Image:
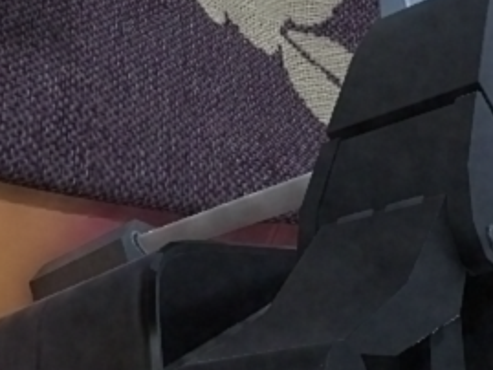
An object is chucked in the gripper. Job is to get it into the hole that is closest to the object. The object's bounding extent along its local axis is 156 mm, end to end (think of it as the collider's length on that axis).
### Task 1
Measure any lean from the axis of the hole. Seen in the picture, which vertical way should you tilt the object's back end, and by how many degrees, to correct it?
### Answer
Up, 4°
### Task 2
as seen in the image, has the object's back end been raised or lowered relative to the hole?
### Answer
it's been lowered.
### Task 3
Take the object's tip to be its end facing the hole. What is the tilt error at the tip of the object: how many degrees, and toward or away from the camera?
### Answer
4° toward the camera
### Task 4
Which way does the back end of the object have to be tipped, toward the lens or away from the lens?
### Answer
Toward the lens
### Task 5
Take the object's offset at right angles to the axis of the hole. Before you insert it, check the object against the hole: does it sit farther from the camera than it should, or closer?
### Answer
Closer
